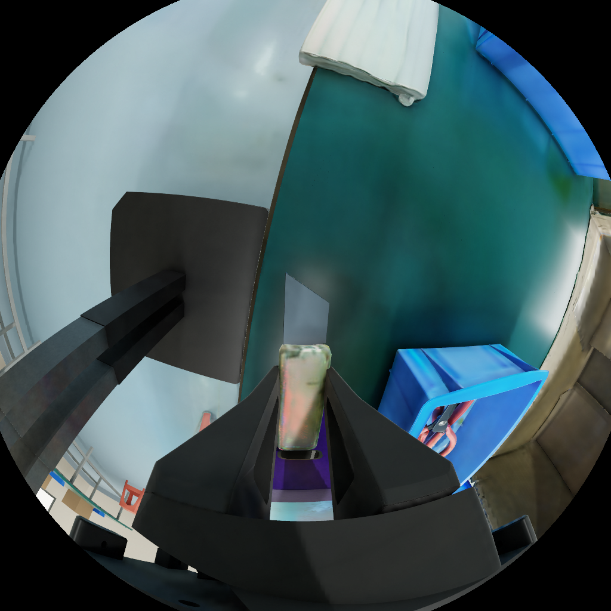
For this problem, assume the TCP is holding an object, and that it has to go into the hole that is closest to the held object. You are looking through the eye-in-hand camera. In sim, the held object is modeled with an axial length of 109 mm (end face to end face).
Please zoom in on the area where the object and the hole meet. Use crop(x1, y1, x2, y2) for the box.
crop(260, 330, 420, 490)
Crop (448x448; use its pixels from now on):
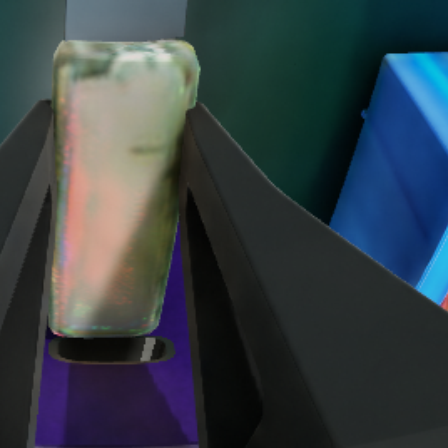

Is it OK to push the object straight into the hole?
Not yet. Move the object 2.9 mm to the right and 1.5 mm toward the viewer. Then push it straight in.

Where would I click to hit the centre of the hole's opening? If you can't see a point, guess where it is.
(112, 349)

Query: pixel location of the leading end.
(102, 329)

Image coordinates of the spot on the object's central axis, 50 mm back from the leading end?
(115, 174)

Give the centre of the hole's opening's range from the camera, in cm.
15.8 cm

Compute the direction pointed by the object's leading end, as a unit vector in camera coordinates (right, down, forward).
[-0.07, 0.94, 0.34]

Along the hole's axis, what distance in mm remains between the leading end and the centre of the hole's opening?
6.1 mm

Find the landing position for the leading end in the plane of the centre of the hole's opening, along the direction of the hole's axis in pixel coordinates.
(100, 342)
